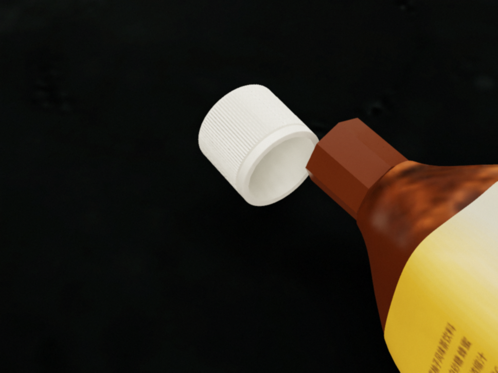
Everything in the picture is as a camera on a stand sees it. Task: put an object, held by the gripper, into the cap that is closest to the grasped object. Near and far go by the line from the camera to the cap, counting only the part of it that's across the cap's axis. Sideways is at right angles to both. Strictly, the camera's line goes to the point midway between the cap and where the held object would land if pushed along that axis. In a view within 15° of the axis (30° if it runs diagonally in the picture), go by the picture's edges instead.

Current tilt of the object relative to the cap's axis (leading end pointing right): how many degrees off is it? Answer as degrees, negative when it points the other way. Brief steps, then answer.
Leading end at (334, 149)
50 mm back along its center line: (457, 254)
If it were straight, that would be at (446, 258)
The difference has a component of 10.7 px right
At about 3.61 px/mm, that's 10.7 / 3.61 = 3.0 mm
Its tail end leans asin(3.0 / 50) = 3° that way, so its leading end points left
Final answer: -3
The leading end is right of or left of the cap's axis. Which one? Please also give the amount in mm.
15.5 mm right
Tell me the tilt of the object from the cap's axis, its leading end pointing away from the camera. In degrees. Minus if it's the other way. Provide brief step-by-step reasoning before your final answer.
Leading end at (334, 149)
50 mm back along its center line: (457, 254)
If it were straight, that would be at (446, 258)
The difference has a component of 6.3 px away from the camera
At about 1.38 px/mm, that's 6.3 / 1.38 = 4.6 mm
Its tail end leans asin(4.6 / 50) = 5° that way, so its leading end points towards the camera
Final answer: -5
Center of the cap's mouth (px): (281, 169)
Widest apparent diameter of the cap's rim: 82 px
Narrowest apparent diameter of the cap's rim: 43 px
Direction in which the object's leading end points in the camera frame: [-0.65, -0.61, 0.45]
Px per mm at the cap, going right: 3.3
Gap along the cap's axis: 7.0 mm
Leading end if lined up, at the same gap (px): (295, 183)
